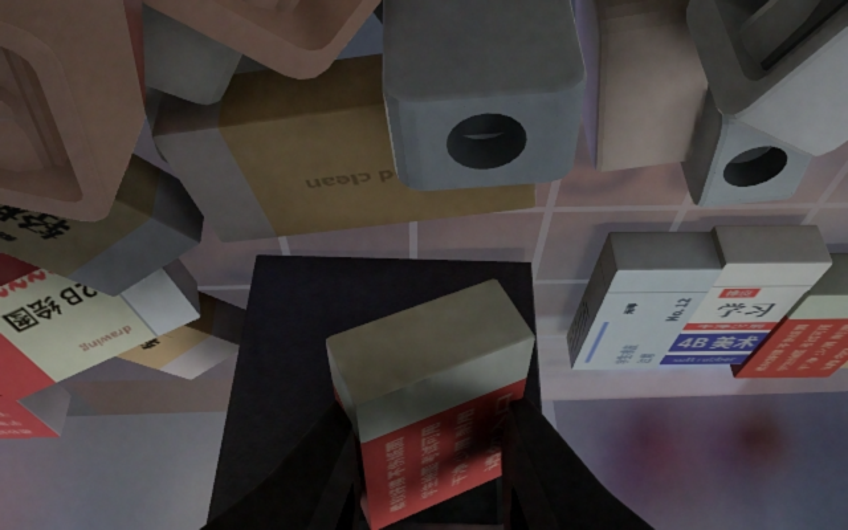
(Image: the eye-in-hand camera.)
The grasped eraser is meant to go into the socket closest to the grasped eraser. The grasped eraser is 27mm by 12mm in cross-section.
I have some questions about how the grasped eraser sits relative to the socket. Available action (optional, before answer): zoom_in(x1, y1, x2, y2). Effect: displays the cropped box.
zoom_in(250, 170, 610, 530)
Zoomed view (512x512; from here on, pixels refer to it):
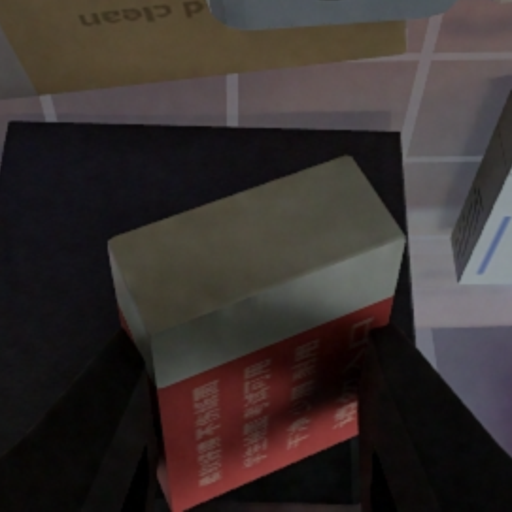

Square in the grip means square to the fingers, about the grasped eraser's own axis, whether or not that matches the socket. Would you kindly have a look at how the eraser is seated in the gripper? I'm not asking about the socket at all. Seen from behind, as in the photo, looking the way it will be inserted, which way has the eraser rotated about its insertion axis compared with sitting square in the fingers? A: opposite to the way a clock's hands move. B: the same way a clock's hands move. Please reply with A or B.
A

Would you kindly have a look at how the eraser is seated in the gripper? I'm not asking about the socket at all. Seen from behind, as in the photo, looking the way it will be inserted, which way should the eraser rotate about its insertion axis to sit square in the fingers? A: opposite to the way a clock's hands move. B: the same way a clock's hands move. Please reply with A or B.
B

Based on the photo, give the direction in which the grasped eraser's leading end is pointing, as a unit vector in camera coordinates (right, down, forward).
[0.00, 0.65, 0.76]

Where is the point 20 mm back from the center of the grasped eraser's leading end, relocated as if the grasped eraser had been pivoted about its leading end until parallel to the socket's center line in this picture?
(256, 377)

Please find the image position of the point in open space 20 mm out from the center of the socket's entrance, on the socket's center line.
(248, 391)

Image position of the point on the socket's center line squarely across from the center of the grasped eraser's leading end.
(247, 433)

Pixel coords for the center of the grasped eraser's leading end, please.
(253, 432)

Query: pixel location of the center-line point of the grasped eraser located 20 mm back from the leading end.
(254, 357)

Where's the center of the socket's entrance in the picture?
(246, 443)

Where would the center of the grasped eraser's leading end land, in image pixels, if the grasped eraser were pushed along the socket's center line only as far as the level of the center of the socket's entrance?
(252, 442)

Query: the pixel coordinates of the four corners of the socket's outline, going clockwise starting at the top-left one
(137, 385), (358, 391), (362, 505), (127, 498)

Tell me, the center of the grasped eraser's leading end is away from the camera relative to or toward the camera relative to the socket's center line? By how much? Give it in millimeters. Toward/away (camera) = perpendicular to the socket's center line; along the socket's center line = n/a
Away, 0.2 mm

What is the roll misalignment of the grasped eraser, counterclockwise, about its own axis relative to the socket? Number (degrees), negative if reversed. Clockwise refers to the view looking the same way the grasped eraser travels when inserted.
+26

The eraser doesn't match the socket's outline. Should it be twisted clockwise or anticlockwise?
clockwise

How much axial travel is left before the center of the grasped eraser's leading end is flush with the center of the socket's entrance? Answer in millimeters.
4.1 mm

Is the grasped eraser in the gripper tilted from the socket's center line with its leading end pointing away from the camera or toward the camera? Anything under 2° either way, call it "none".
Toward

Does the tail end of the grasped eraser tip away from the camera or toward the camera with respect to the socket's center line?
Away
